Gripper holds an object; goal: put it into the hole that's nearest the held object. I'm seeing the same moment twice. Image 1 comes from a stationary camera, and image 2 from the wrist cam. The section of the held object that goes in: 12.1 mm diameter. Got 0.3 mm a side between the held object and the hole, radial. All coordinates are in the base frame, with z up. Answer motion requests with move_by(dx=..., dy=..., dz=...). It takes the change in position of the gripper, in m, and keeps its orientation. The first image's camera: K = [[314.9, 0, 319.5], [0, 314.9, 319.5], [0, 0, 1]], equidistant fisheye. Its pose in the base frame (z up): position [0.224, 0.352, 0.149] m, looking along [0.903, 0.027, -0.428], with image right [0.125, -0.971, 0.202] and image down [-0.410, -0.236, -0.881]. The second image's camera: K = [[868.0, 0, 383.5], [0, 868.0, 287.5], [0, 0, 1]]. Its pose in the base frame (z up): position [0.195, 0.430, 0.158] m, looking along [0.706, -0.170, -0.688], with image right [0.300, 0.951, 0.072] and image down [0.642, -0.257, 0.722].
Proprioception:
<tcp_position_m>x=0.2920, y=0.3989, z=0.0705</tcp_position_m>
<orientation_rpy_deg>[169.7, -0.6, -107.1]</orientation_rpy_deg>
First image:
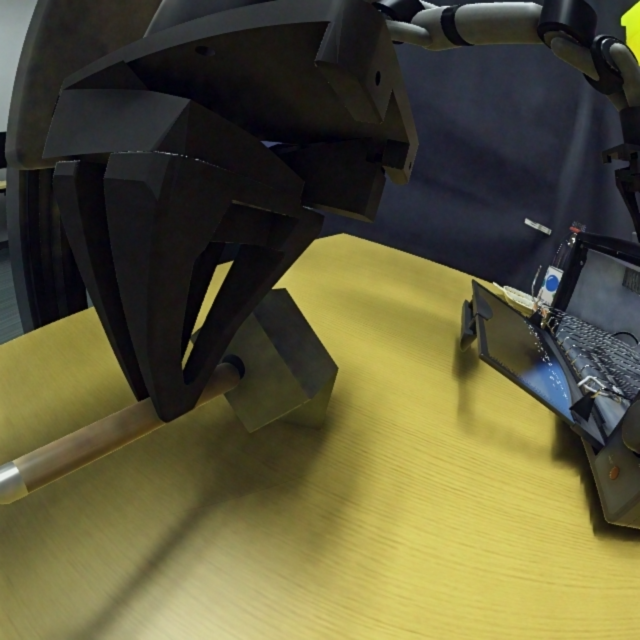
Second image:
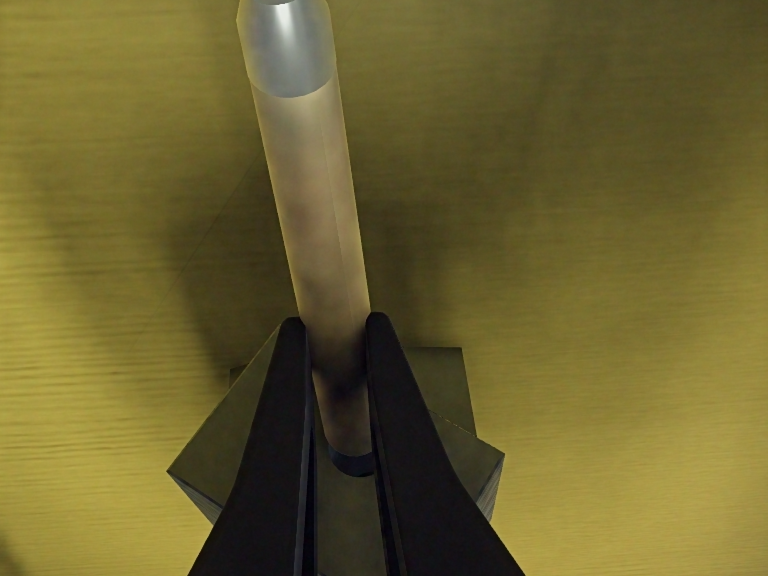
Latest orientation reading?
[169.7, -0.6, -107.1]

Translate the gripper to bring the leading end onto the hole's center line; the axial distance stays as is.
move_by(dx=0.0007, dy=0.0005, dz=0.0024)
